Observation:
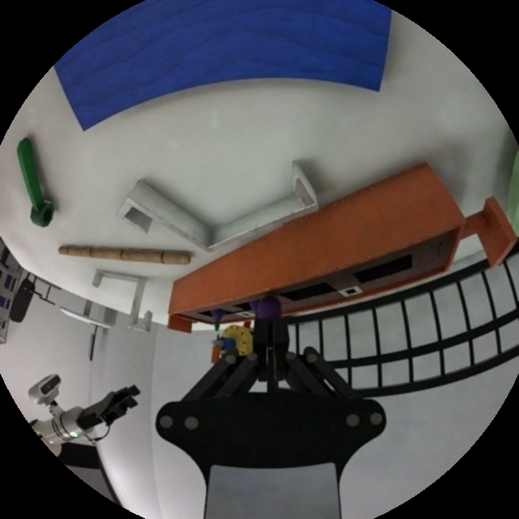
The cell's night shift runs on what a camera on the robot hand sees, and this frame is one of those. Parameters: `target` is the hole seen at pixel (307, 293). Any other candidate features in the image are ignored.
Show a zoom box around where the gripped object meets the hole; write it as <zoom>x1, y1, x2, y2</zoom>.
<zoom>180, 240, 420, 480</zoom>
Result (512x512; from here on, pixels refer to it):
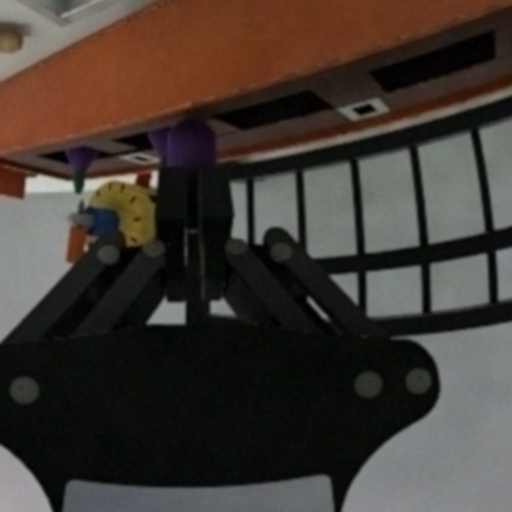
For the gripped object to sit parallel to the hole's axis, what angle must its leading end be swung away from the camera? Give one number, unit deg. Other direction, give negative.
-12
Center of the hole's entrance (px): [270, 113]
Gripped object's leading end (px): [191, 126]
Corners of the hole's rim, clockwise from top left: [204, 117], [309, 89], [336, 108], [241, 132]
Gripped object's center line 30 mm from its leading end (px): [192, 218]
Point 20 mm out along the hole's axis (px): [274, 175]
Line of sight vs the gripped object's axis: 61°
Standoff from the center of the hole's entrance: 3.5 mm
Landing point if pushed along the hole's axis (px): [191, 116]
